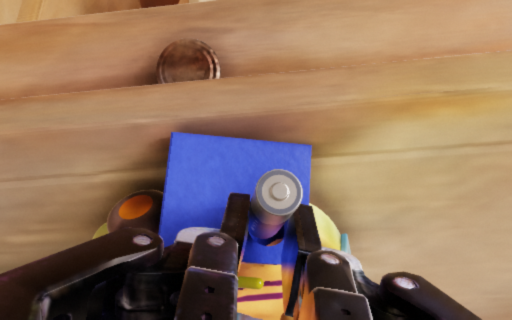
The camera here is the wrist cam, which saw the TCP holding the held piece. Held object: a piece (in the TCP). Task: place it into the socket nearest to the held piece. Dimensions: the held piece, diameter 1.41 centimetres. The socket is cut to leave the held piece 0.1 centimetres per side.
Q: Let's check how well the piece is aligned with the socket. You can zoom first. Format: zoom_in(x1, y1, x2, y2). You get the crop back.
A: zoom_in(210, 170, 310, 270)
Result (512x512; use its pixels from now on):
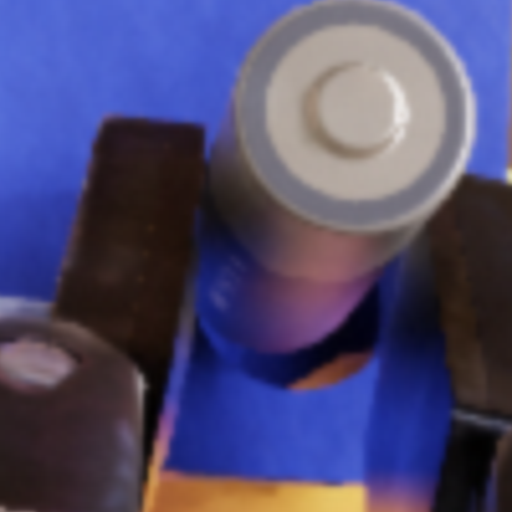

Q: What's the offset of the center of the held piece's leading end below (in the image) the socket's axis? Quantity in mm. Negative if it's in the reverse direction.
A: -1.5

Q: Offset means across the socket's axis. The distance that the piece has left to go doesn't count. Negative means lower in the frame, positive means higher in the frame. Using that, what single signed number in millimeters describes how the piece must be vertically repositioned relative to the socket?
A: -1.5 mm

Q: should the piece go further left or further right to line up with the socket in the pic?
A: further right

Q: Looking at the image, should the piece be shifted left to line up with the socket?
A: No

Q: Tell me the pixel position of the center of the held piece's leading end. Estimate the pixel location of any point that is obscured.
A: [270, 259]

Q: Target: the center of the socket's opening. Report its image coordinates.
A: [298, 283]

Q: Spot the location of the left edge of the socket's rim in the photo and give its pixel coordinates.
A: [192, 281]

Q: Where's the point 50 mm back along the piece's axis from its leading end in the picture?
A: [356, 108]

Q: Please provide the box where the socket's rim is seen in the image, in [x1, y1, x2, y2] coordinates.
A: [193, 179, 403, 389]

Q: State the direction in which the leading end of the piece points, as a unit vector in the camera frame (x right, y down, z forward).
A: [-0.08, 0.29, 0.95]

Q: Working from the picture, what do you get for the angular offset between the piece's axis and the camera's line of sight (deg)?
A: 11°

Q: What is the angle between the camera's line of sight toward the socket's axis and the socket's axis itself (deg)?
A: 11°

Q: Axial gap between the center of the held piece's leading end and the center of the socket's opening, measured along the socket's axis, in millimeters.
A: Unclear when looking along the axis: probably 0 to 19 mm. A look from the side would help.

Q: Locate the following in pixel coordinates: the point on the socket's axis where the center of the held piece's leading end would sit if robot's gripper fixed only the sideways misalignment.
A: [300, 280]

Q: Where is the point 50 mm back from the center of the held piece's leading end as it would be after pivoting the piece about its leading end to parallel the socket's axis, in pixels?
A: [353, 114]

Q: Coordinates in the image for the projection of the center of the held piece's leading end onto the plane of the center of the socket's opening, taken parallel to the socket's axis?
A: [269, 262]
